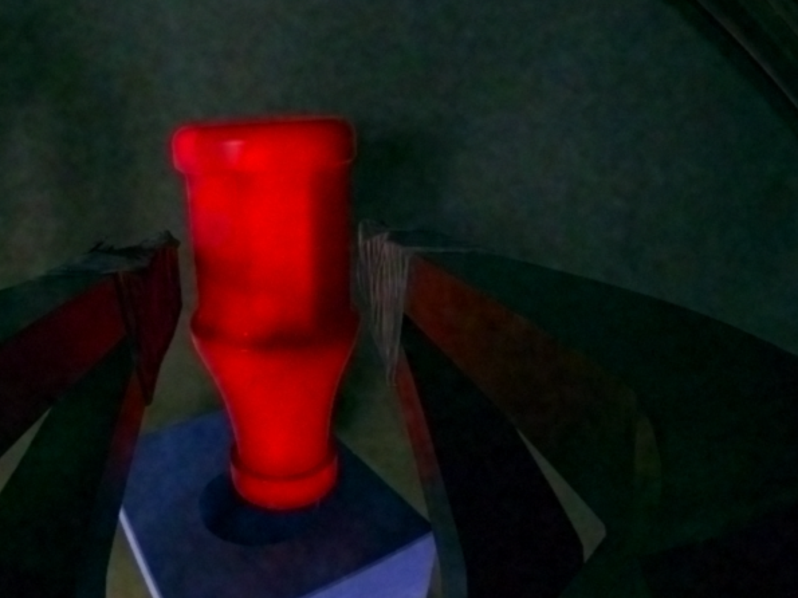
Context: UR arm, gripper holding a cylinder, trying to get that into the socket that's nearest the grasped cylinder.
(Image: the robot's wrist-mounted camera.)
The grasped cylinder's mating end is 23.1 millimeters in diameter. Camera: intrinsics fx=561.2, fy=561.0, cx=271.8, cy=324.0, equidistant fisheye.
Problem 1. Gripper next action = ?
Swing the cylinder's rear end 3 degrees toward the camera, pivoting on its leading end. Move the cylinder 6 mm left. Then guide it straight in.
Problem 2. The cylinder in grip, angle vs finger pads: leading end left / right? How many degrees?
right, 1 degree
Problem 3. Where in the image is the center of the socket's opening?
(258, 501)
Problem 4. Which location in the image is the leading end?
(284, 477)
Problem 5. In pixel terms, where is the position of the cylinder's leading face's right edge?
(336, 472)
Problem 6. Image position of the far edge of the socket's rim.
(256, 462)
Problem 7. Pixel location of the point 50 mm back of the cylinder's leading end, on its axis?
(271, 259)
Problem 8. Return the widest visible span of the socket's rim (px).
122 px
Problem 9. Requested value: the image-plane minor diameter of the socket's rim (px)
82 px
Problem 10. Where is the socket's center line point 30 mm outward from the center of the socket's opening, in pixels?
(246, 392)
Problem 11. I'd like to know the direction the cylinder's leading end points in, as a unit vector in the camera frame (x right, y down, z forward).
[0.06, 0.92, 0.39]
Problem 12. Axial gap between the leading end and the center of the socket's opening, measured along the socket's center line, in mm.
7 mm
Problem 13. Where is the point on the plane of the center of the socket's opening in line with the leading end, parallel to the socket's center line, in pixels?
(286, 499)
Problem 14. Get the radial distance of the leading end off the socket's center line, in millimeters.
6 mm
